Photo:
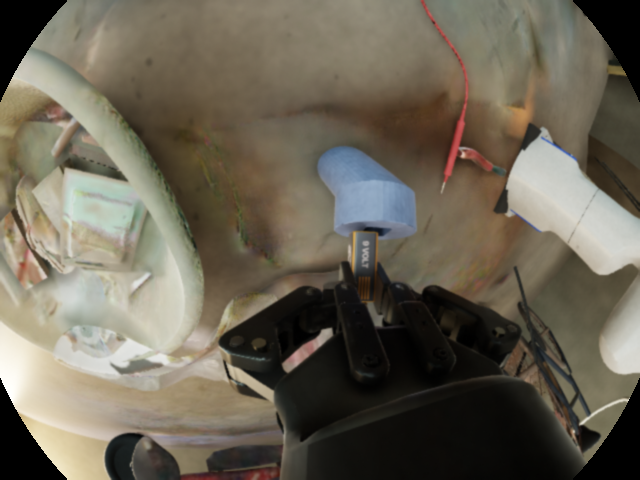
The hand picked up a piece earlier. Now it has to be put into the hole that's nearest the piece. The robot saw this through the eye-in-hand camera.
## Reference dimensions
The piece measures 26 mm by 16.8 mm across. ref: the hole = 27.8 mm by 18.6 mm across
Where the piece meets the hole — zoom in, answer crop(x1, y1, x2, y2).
crop(280, 180, 420, 320)
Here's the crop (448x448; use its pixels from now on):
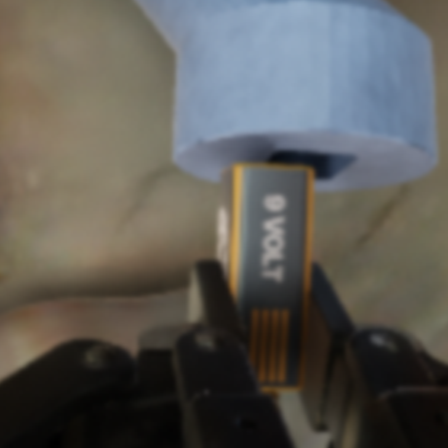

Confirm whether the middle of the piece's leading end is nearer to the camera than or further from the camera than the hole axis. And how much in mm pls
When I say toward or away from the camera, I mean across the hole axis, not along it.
Unclear from this view: somewhere between 19.0 mm nearer and 5.0 mm nearer. I'd look again from closer, or from another side.

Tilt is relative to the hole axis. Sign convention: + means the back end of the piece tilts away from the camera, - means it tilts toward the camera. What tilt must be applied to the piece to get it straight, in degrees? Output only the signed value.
-8.2
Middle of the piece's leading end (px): (264, 169)
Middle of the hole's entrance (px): (304, 166)
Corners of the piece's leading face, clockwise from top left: (218, 171), (233, 162), (317, 166), (290, 174)
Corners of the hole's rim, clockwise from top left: (276, 149), (362, 155), (328, 181), (254, 176)
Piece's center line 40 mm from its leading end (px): (256, 356)
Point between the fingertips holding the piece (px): (252, 300)
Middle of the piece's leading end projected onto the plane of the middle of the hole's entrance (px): (264, 155)
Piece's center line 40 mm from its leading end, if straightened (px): (257, 358)
